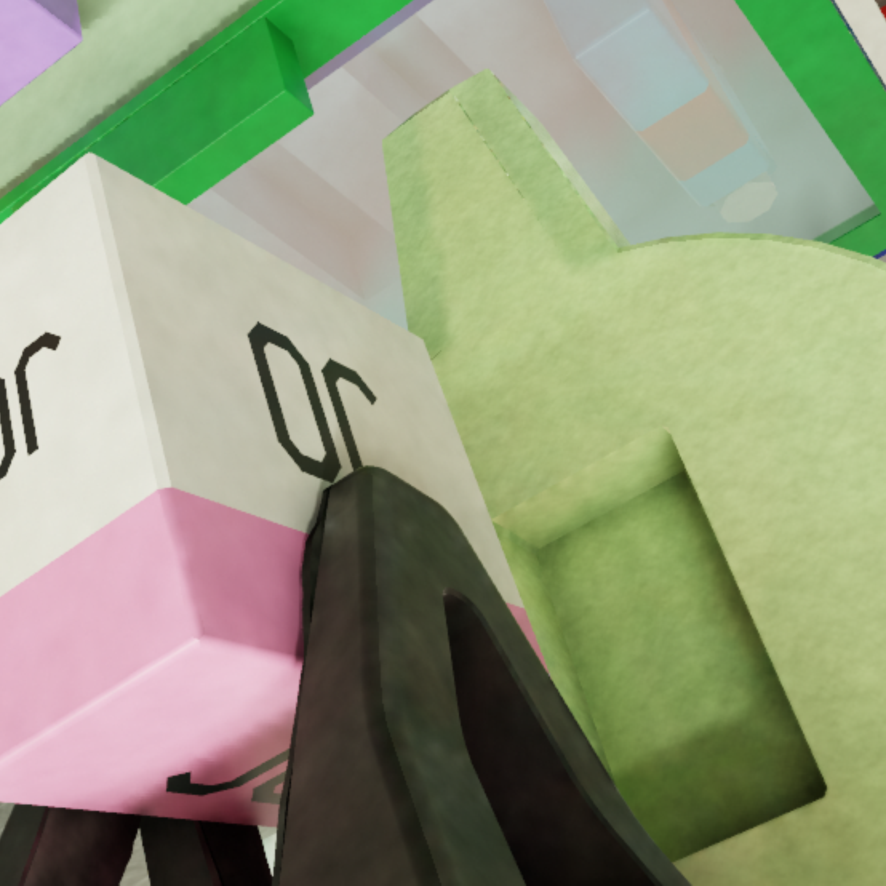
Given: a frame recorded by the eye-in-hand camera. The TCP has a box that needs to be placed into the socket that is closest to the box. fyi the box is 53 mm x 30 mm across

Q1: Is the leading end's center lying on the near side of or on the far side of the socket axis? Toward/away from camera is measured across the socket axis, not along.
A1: far side
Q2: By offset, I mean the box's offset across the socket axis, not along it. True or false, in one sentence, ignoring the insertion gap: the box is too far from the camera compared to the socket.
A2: True, it is too far from the camera.
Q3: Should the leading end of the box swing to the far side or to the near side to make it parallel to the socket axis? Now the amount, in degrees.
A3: 2° to the near side
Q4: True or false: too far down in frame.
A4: True
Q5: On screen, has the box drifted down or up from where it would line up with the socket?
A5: Down
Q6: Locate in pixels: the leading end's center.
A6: (394, 572)
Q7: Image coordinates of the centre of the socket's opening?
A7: (638, 642)
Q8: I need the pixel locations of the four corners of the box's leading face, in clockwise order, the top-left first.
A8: (253, 451), (424, 336), (573, 728), (359, 838)
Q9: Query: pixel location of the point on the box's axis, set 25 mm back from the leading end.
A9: (264, 529)
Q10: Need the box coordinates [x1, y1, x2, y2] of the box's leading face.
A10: [253, 336, 573, 838]
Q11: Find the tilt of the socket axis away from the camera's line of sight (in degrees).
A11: 28
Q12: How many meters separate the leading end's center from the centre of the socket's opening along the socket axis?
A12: 0.037 m
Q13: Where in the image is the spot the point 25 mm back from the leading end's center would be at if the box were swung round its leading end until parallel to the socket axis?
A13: (268, 510)
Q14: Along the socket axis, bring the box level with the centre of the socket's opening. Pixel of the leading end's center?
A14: (538, 644)
